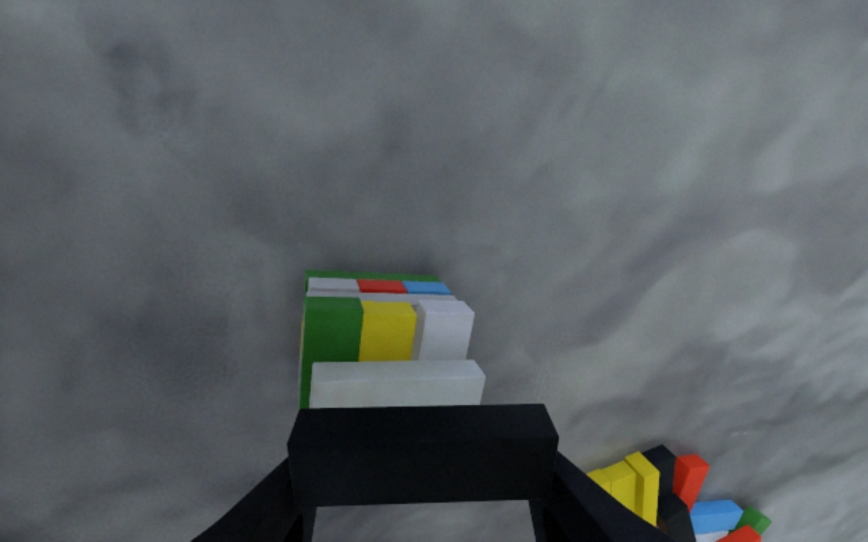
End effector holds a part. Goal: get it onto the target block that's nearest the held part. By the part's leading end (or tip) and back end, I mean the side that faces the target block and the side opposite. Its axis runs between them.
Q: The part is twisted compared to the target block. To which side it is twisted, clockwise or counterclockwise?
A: Counterclockwise
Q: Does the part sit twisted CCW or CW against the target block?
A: It sits twisted 8° CCW.
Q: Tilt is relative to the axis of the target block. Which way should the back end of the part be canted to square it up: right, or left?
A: It should be canted right.
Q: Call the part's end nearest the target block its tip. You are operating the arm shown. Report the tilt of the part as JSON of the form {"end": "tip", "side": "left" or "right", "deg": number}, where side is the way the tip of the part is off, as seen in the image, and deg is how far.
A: {"end": "tip", "side": "right", "deg": 14}
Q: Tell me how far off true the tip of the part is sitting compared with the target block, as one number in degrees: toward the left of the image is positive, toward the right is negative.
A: -14°
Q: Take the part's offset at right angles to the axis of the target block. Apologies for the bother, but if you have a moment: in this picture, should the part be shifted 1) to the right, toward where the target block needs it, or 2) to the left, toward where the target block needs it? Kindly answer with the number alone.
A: 1
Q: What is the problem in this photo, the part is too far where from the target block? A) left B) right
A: A
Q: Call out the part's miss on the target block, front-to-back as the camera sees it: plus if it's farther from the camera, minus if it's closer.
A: +2.0 mm
